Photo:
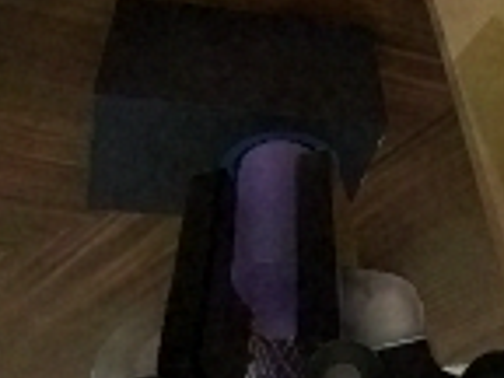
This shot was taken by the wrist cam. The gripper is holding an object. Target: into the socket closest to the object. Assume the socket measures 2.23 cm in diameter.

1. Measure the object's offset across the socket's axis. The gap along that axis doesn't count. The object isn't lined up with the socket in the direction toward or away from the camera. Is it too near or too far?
Too near
